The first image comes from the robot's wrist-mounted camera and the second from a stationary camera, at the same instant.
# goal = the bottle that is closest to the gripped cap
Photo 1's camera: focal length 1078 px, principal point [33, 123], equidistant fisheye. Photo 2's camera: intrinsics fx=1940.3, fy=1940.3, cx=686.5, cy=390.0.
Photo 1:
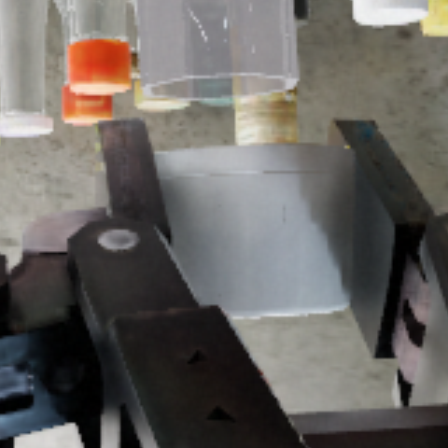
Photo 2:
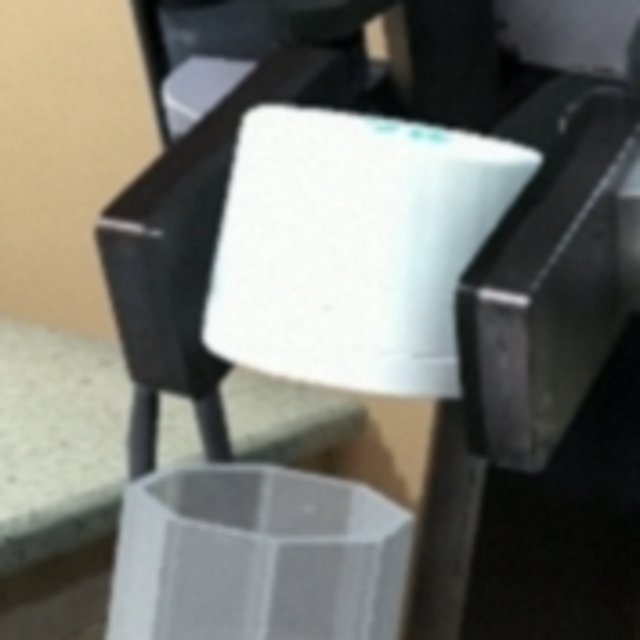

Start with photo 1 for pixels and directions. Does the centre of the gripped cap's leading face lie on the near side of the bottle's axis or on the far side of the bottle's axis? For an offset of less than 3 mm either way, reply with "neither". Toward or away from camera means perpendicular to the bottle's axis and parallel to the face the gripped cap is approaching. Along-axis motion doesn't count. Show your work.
Photo 1: leading end at [247, 155], bottle at [219, 87]
Photo 2: leading end at [366, 361], bottle at [272, 501]
Let g be the gap along the axis, d the offset away from photo 1's camera, and s the offset to the right in photo 1
s ≈ 3.8 mm
In photo 1 it looks 10.3 mm out along the axis: 0.99 g + 0.15 d = 10.3
In photo 2 it looks 15.1 mm out along the axis: 0.96 g - 0.25 d - 0.07 s = 15.1
Solving: g = 12.5 mm, d = -13.6 mm
=> Near side
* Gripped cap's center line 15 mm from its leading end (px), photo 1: [250, 255]
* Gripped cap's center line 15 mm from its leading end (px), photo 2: [387, 215]
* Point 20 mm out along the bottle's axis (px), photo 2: [300, 296]
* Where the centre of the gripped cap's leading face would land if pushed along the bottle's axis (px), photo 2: [349, 480]
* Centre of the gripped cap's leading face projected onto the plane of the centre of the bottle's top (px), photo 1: [242, 73]
